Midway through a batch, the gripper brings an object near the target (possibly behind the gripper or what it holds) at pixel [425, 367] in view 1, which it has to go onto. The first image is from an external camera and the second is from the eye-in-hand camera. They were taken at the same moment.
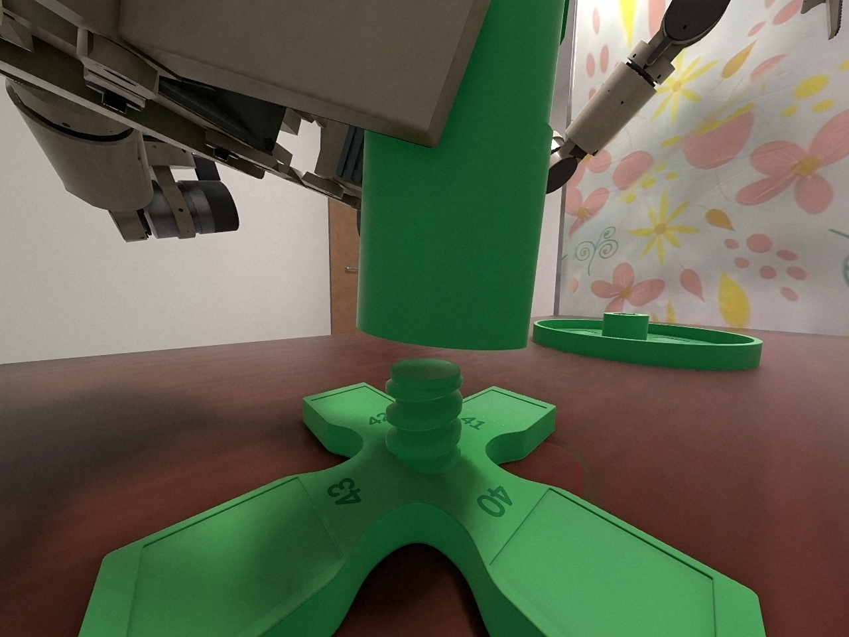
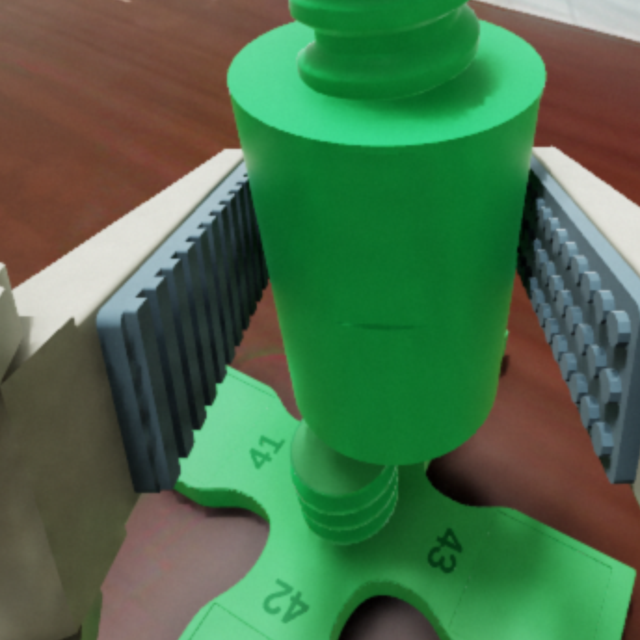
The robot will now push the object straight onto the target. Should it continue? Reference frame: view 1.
Not yet. Tilt the object's back end 3 degrees left, pivoting on its leading end. Shift the object 5.1 mm left and 14.0 mm farther from the camera. Then slide it straight on.
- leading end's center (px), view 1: (444, 328)
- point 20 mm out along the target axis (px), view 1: (426, 302)
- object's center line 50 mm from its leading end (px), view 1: (463, 106)
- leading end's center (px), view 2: (396, 371)
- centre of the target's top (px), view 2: (340, 444)
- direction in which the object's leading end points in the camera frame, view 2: [0.00, 0.76, 0.66]
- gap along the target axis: 14.1 mm
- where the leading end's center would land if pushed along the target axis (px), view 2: (396, 406)
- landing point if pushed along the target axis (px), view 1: (443, 384)
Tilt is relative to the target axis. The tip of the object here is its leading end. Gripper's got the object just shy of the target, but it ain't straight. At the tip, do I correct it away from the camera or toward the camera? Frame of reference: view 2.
Away
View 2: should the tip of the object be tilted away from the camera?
yes
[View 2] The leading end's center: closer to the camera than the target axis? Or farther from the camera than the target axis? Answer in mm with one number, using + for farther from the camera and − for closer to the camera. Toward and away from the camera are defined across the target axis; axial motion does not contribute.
+7.4
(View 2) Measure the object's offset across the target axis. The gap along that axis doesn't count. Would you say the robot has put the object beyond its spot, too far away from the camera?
Yes
